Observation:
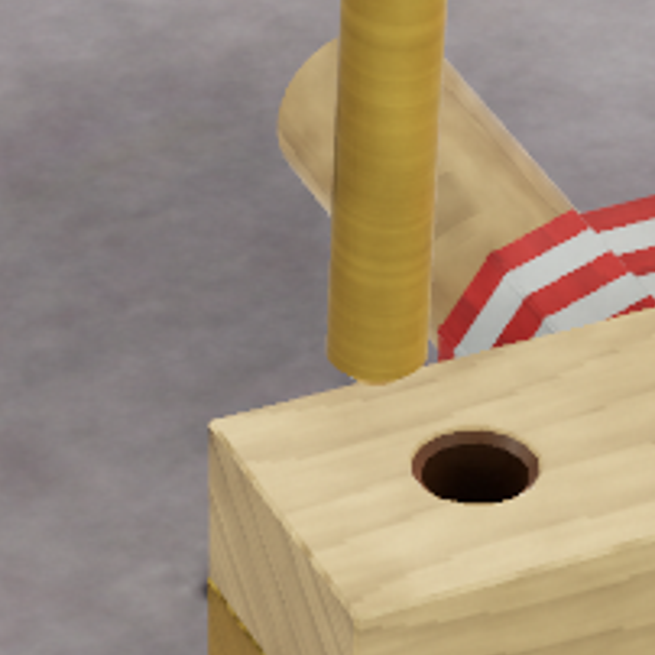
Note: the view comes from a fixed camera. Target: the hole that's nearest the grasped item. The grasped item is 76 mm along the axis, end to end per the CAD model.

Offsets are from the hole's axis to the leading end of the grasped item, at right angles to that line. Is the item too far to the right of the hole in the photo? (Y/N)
N

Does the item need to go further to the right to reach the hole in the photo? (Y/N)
Y

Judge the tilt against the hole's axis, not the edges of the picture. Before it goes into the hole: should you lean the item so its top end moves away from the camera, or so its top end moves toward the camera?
away

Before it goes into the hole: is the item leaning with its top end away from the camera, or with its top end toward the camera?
toward

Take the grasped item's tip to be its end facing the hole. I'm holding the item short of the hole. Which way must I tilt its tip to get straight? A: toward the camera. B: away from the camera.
A

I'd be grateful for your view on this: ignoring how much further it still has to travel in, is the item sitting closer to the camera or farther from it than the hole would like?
closer

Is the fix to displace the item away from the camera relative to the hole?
Yes

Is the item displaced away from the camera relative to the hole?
No

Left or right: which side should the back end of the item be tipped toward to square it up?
Left

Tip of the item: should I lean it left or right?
Right.
